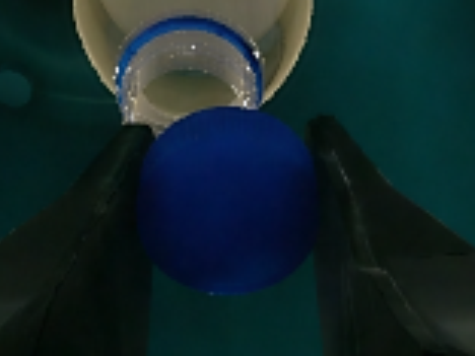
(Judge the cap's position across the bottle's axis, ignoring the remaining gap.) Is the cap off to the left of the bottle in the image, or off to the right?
It's off to the right.

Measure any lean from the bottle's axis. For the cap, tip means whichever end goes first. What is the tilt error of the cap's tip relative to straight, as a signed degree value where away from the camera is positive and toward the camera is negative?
+4°

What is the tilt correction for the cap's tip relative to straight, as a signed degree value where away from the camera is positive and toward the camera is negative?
-4°

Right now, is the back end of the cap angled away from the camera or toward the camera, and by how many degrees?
Toward the camera, 4 degrees
